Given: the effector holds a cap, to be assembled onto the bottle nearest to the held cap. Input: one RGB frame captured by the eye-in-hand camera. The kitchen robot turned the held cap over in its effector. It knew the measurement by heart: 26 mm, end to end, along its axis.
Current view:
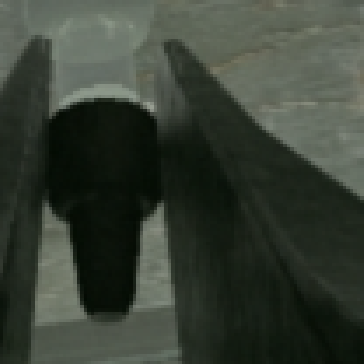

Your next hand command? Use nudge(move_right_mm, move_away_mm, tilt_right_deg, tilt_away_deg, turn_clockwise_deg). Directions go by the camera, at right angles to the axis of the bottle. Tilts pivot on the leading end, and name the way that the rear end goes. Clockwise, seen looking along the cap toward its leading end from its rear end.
nudge(-0.2, 4.7, 4, 1, 0)
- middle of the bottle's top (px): (99, 104)
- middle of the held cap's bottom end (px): (102, 124)
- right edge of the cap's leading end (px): (157, 120)
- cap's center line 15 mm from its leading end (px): (105, 231)
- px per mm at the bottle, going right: 6.9
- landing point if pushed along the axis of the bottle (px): (99, 88)
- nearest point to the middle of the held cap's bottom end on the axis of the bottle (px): (102, 139)
